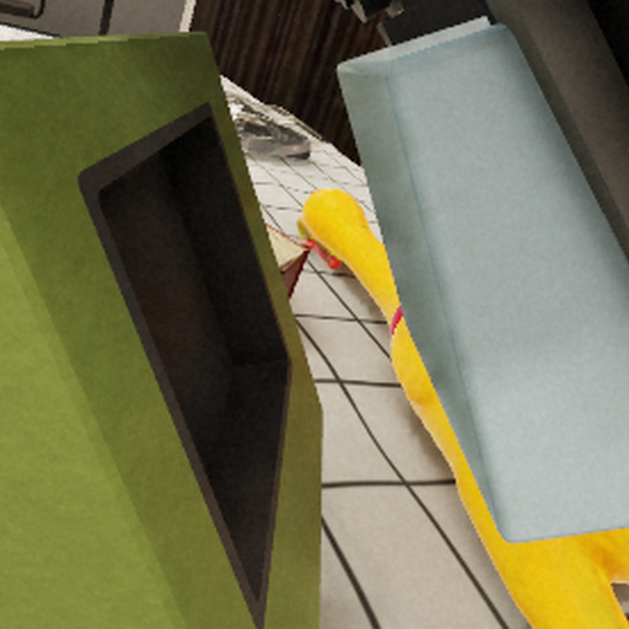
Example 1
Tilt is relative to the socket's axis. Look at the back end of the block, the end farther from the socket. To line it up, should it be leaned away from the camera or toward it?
Toward it
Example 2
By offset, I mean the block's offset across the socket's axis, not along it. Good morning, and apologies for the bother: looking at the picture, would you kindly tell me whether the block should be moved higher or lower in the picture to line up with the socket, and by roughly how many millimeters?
Lower, by 3.4 mm
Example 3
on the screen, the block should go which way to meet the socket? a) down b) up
a
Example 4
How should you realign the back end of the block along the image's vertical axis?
Tilt it down
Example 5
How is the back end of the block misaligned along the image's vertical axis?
Tilted up
